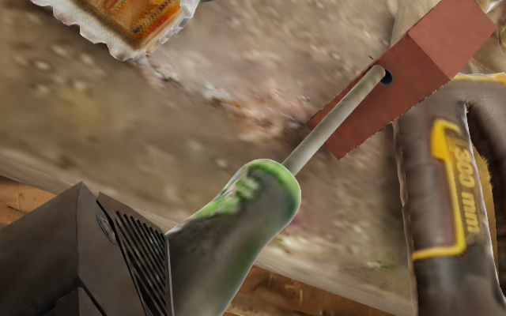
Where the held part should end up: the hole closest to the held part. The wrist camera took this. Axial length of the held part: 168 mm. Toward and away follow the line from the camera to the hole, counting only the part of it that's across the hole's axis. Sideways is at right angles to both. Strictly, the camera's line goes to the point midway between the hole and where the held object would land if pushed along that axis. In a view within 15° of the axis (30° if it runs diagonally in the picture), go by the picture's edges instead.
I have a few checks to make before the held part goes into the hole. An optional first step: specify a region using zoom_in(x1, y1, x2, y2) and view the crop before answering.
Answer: zoom_in(320, 30, 420, 130)
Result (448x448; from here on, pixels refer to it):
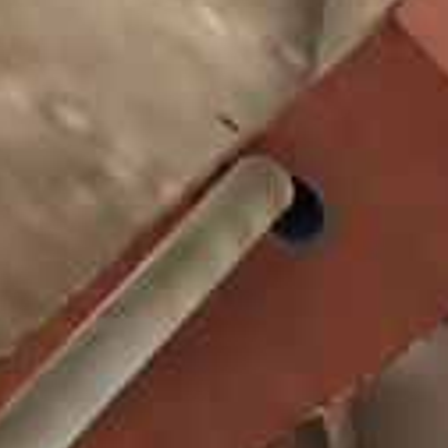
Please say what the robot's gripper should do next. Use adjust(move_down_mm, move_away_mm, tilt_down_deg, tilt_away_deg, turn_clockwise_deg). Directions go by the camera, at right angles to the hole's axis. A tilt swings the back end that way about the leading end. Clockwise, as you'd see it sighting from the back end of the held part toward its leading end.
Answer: adjust(3.0, 1.9, -1, 1, 0)
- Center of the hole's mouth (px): [289, 208]
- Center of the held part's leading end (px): [266, 180]
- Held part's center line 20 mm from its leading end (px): [149, 298]
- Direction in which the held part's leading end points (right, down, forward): [0.60, -0.56, 0.58]
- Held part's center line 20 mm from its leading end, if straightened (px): [144, 297]
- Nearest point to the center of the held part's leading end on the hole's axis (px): [279, 217]
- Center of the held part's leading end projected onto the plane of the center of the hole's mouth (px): [276, 171]
